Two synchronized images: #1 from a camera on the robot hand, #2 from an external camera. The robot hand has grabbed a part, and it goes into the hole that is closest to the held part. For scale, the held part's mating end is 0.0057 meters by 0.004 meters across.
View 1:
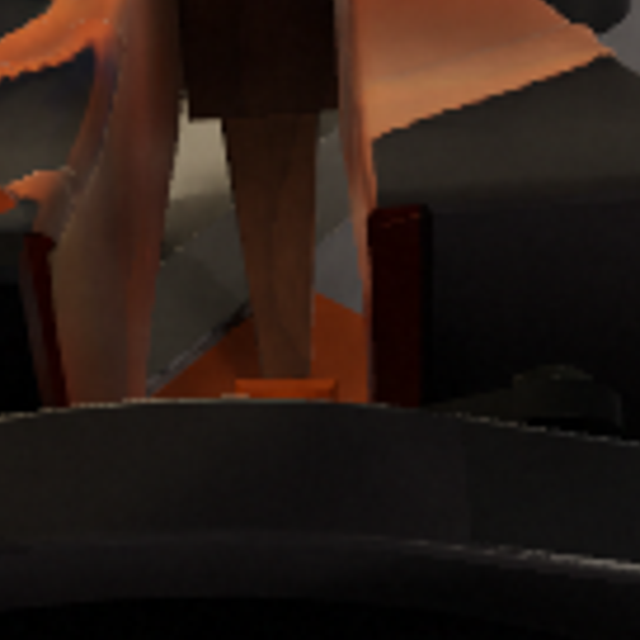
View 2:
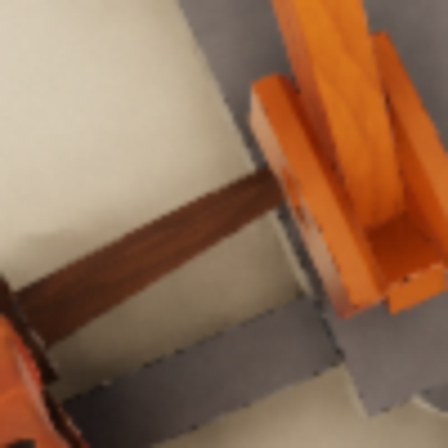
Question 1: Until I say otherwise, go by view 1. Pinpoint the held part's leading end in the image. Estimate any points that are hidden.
[285, 364]

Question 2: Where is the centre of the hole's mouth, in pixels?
[286, 400]

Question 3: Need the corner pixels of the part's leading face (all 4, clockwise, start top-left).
[260, 351], [309, 347], [311, 377], [261, 381]

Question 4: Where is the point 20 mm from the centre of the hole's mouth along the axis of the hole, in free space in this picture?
[279, 249]

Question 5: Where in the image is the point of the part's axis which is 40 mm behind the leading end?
[266, 72]

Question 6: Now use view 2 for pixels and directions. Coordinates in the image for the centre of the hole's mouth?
[294, 195]

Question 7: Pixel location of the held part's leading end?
[276, 182]

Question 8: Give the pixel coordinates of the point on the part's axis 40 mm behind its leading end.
[28, 322]

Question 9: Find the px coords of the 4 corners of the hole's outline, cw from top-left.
[280, 162], [293, 182], [308, 227], [295, 207]

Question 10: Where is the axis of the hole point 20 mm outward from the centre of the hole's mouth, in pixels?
[163, 255]

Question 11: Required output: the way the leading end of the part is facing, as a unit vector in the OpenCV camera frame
[0.87, -0.49, 0.06]

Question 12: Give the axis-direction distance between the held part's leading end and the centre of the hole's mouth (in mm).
1.2 mm

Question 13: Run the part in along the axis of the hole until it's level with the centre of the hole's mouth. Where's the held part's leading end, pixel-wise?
[284, 179]

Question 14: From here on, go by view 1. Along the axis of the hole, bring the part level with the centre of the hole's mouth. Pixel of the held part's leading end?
[286, 373]

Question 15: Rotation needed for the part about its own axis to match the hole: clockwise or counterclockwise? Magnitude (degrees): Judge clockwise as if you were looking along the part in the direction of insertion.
Can't tell exactly from this view: probably between 11.0° clockwise and 17.0° counterclockwise. I'd look again from closer, or from another side.

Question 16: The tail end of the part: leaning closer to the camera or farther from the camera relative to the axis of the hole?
closer

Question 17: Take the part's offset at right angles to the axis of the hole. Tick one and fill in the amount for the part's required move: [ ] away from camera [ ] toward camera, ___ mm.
Toward camera, 4.1 mm

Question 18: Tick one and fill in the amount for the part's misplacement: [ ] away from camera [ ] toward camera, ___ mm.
Away from camera, 4.1 mm
